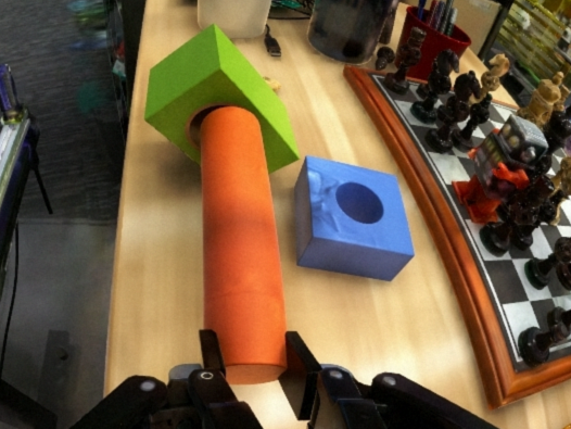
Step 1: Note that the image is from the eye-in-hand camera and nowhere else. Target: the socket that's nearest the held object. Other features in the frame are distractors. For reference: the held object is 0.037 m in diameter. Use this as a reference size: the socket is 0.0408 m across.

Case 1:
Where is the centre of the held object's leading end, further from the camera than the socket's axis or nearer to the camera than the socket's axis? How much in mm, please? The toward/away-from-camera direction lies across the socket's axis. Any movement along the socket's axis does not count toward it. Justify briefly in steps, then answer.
Leading end at [230, 129], socket at [221, 130]
Gap along the axis ≈ 5.8 mm
Pushed straight in, it lands at [229, 123]
Its miss has a component of 6.2 px nearer to the camera
Scale that way ≈ 1.21 px/mm
Offset = 6.2 / 1.21 = 5.1 mm
Answer: Nearer, 5.1 mm

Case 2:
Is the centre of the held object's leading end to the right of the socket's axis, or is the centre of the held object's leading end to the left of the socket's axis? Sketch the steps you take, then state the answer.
Leading end at [230, 129], socket at [221, 130]
Gap along the axis ≈ 5.8 mm
Pushed straight in, it lands at [229, 123]
Its miss has a component of 9.1 px to the right
Scale that way ≈ 1.59 px/mm
Offset = 9.1 / 1.59 = 5.7 mm
Answer: Right

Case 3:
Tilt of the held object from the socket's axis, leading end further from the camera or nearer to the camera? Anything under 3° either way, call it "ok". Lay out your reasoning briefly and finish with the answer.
Leading end at [230, 129]
50 mm back along its center line: [235, 190]
If it were straight, that would be at [237, 188]
The difference has a component of 1.4 px further from the camera
At about 1.24 px/mm, that's 1.4 / 1.24 = 1.1 mm
Its rear end leans asin(1.1 / 50) = 1° that way, so its leading end points nearer to the camera
Answer: ok
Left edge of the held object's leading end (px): [200, 132]
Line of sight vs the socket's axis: 40°
